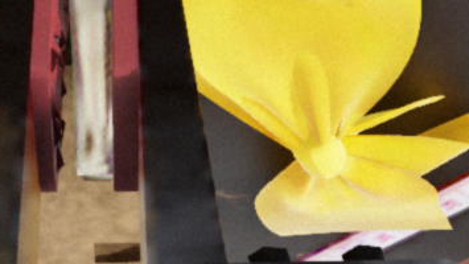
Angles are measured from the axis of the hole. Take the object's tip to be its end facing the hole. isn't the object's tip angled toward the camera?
yes
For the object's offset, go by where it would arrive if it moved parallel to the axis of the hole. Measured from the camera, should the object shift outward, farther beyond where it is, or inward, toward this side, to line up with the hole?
Inward
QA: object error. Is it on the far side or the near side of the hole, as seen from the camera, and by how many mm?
Far side, 10 mm
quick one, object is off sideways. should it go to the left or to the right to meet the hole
to the right
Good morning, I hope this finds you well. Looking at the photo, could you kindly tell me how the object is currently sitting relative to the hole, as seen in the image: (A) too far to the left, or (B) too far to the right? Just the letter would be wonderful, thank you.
A
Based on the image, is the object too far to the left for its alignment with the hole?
Yes
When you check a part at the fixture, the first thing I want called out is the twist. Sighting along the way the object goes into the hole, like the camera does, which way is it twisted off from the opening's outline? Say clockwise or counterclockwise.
clockwise
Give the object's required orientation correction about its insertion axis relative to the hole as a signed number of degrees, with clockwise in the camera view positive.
-6°
